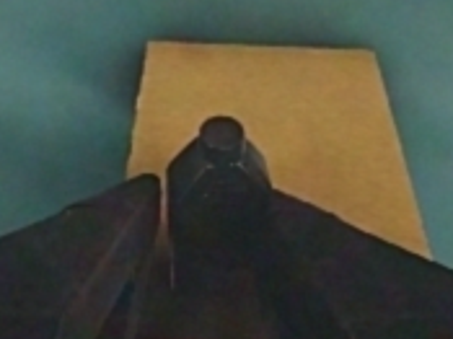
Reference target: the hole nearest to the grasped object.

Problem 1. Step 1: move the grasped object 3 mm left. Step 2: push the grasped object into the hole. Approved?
No. That move goes the wrong way. Tilt the grasped object's tail end 13.4° farther from the camera, pivoting on its leading end. Roll it 10.6° clockwise, as seen from its tail end. Move the grasped object 3 mm right. Then slide it straight in.

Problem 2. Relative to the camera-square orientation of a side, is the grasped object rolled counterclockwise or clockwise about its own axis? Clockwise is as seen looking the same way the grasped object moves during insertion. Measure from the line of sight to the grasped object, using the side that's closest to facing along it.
Counterclockwise

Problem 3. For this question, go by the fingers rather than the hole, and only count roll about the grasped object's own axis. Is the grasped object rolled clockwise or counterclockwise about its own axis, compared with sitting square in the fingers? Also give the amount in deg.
10.1° counterclockwise
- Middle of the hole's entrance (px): (230, 268)
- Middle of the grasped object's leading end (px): (215, 252)
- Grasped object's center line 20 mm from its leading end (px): (218, 189)
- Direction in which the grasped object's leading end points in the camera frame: [-0.02, 0.66, 0.75]
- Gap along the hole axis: 4 mm
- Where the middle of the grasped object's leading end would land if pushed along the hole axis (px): (214, 266)
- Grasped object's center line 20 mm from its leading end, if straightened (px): (219, 171)
